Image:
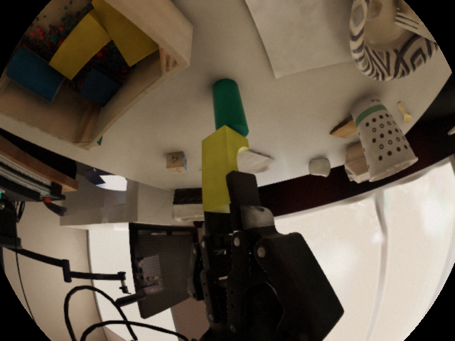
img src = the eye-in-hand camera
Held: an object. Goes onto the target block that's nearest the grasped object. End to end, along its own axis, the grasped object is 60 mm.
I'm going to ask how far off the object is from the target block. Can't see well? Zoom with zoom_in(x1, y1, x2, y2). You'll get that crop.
zoom_in(160, 90, 280, 210)
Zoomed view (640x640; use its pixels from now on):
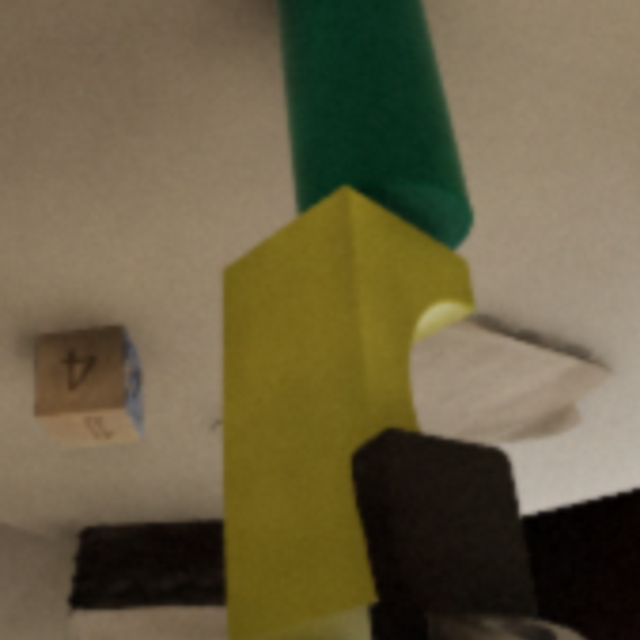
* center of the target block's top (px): (387, 233)
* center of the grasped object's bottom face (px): (345, 264)
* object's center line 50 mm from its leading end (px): (370, 562)
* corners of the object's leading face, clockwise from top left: (220, 271), (347, 183), (469, 259), (344, 328)
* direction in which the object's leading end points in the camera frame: [-0.08, -0.91, 0.42]
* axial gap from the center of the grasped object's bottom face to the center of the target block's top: 3.4 mm
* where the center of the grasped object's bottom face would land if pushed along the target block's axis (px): (343, 246)

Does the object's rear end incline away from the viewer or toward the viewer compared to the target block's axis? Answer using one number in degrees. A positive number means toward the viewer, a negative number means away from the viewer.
4

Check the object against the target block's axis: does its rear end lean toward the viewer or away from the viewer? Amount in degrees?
toward, 4°

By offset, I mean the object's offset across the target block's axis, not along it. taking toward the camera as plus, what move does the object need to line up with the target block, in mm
+1.9 mm

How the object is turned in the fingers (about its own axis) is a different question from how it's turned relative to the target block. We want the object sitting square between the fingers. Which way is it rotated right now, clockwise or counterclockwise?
Right now it's rotated clockwise, by 12°.

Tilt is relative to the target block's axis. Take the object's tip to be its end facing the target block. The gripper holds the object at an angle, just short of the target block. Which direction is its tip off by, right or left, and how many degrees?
Right, 2 degrees

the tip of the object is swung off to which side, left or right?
right
